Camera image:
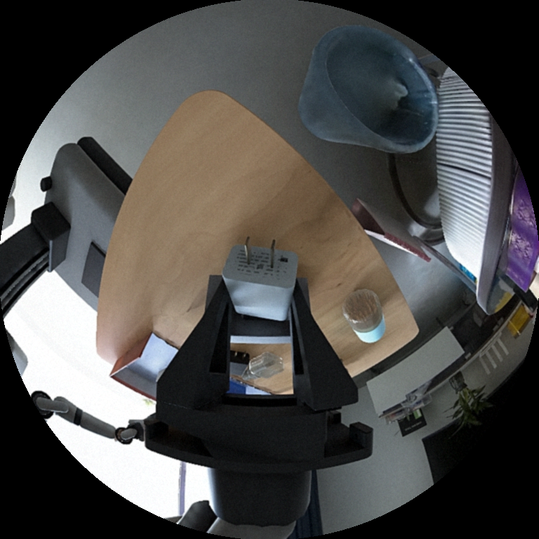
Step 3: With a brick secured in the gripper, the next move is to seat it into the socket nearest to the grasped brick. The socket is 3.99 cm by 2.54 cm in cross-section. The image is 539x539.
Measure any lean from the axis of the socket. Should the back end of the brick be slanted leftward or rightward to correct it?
It should be slanted rightward.

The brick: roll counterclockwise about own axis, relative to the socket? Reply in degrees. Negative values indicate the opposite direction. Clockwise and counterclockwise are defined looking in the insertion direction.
-11

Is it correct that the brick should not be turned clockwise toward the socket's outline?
Yes

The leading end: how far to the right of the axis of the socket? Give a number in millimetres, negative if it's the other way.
-3.2

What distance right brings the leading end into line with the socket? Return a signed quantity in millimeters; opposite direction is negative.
3.2

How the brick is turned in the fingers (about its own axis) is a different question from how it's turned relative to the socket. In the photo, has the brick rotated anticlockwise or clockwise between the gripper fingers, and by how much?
It has rotated 11° clockwise between the fingers.

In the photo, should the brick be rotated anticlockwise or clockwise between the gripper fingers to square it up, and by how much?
It should be rotated 11° anticlockwise between the fingers.

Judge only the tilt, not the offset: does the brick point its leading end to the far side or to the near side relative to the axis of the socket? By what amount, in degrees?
near side, 4°

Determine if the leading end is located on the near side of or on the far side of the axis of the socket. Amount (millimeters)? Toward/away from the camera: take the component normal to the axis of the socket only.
near side, 0.9 mm
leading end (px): (263, 302)
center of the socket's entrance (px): (267, 304)
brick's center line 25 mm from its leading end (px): (262, 285)
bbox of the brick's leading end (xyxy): [234, 284, 290, 322]
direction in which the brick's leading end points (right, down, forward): [0.00, 0.58, 0.81]
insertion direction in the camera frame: [-0.09, 0.50, 0.86]
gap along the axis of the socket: 5.5 mm
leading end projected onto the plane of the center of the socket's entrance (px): (262, 305)
